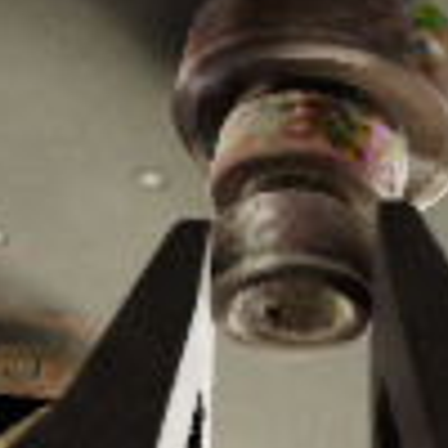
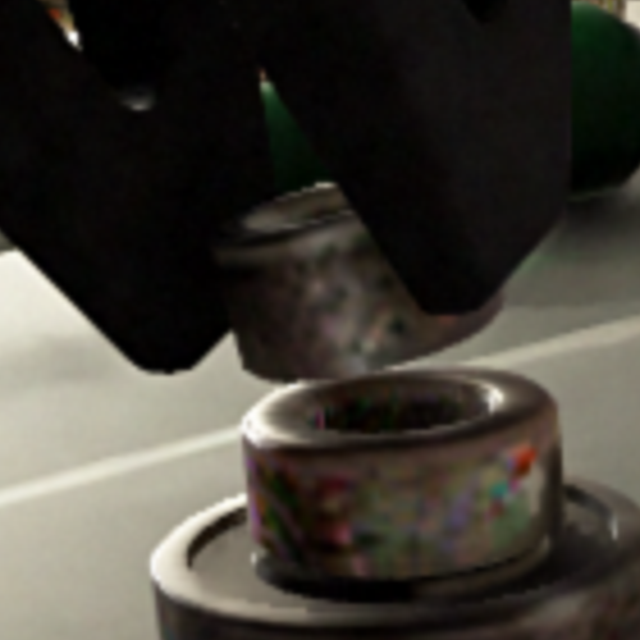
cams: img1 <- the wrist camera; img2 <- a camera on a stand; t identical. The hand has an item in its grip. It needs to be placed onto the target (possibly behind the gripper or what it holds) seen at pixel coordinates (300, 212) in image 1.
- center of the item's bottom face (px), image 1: [292, 236]
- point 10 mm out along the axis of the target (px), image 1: [282, 298]
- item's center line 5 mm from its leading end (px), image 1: [291, 280]
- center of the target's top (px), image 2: [395, 403]
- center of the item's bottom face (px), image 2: [375, 344]
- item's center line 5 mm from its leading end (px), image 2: [354, 263]
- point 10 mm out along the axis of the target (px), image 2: [381, 241]
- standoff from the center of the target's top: 4.2 mm
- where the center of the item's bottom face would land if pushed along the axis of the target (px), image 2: [381, 412]
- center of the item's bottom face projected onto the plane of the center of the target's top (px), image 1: [300, 200]
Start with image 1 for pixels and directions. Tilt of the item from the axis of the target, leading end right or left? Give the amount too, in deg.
9 degrees left
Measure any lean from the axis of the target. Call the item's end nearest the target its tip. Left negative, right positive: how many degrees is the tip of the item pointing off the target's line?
-9°
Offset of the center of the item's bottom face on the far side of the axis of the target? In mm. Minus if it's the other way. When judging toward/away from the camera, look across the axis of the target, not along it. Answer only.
-1.9
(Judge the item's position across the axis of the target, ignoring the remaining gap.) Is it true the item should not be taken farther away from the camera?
No
